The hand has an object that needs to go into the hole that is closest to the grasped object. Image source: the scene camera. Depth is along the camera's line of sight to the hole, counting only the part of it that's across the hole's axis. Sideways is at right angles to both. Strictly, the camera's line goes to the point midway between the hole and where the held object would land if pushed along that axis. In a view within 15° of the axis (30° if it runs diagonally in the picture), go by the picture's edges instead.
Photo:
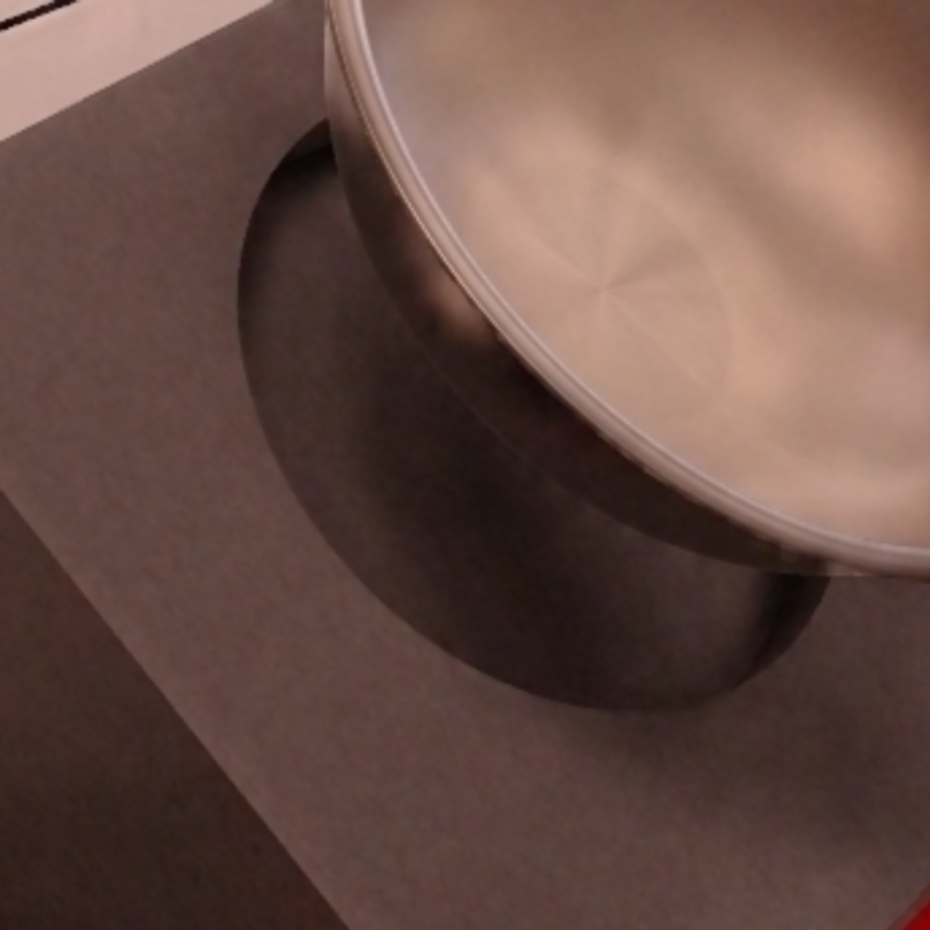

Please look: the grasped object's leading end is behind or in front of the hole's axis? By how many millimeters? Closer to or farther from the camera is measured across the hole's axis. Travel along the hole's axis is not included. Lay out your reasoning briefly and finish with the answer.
Leading end at [598, 292], hole at [557, 383]
Gap along the axis ≈ 20.0 mm
Pushed straight in, it lands at [502, 381]
Its miss has a component of 39.6 px toward the viewer
Scale that way ≈ 6.73 px/mm
Offset = 39.6 / 6.73 = 5.9 mm
Answer: 5.9 mm in front
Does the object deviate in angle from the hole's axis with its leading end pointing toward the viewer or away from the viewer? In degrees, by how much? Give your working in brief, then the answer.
If it were straight, the object would be seen about 45° from end-on
It's seen about 50° from end-on
Its rear end leans 50 - 45 = 5° away from the viewer, so its leading end points toward the viewer
Answer: 5° toward
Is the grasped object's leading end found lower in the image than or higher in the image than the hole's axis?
Higher
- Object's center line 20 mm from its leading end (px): [712, 183]
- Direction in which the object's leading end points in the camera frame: [-0.54, 0.48, 0.69]
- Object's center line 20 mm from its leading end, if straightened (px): [705, 193]
